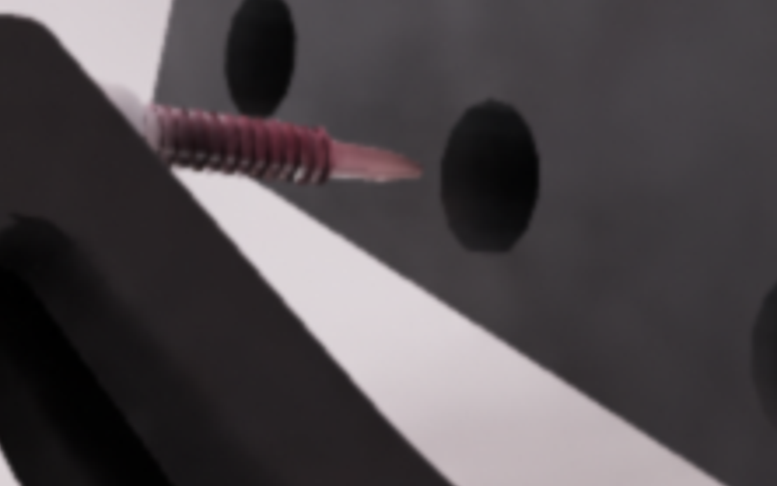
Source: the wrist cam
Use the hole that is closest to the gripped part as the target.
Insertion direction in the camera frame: [0.87, 0.07, 0.49]
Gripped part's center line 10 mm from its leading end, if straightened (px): [296, 162]
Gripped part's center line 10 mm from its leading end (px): [295, 153]
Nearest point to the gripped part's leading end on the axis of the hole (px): [442, 175]
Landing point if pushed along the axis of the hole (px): [467, 172]
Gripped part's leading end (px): [422, 170]
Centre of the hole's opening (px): [488, 178]

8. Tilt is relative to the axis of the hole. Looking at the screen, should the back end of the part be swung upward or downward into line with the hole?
downward

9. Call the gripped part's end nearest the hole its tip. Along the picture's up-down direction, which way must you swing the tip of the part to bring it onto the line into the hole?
Upward

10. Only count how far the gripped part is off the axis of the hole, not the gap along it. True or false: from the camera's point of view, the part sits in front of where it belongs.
False
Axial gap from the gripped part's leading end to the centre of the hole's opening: 3.8 mm

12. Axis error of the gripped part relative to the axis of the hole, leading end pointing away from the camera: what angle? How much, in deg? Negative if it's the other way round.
-1.0
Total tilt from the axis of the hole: 3.5 deg
